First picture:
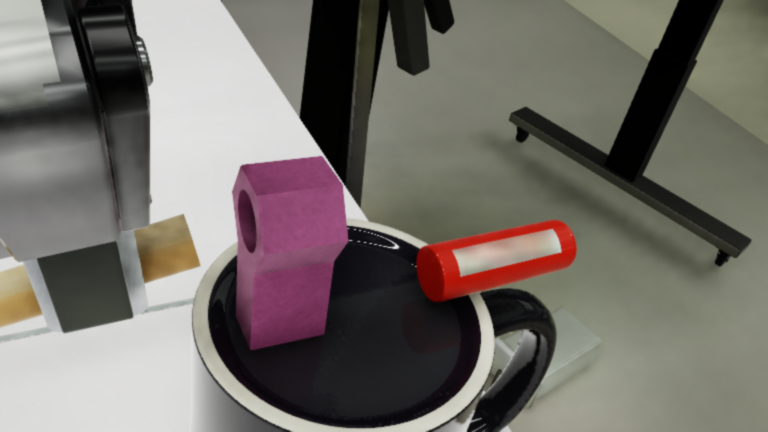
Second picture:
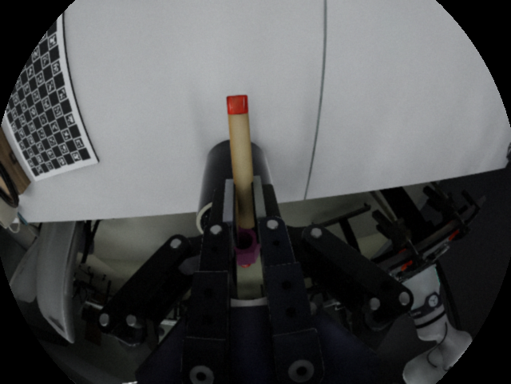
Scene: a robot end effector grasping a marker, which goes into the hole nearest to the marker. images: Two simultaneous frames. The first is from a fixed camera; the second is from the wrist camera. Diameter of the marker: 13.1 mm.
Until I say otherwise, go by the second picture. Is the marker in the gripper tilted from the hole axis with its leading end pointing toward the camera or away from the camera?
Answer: Toward
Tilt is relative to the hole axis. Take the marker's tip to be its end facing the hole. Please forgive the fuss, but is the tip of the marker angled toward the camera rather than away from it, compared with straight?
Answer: Yes
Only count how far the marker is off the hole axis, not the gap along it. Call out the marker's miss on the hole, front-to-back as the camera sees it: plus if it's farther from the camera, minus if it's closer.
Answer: +7.3 mm
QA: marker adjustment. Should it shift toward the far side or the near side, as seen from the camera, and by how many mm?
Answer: Near side, 7.3 mm
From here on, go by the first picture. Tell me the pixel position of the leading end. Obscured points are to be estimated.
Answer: [192, 240]
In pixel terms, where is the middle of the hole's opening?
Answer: [247, 221]
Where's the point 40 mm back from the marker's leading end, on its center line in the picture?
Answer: [14, 295]
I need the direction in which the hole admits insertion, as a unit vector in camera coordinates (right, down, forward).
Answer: [0.90, -0.14, 0.42]
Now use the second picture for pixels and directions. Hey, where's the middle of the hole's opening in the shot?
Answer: [242, 240]
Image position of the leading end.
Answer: [247, 222]
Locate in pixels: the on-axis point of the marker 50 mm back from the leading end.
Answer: [241, 155]
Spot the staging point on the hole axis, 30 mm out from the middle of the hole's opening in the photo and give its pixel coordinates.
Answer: [238, 215]
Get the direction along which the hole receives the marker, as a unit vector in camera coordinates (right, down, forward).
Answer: [0.03, 0.70, 0.71]
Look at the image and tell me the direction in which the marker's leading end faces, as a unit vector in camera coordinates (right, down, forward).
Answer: [0.05, 0.84, 0.54]
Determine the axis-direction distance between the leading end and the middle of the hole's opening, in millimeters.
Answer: 11.5 mm
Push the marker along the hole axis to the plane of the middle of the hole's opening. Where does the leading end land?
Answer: [248, 231]
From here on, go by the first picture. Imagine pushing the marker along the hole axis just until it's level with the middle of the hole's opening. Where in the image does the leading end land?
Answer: [239, 232]
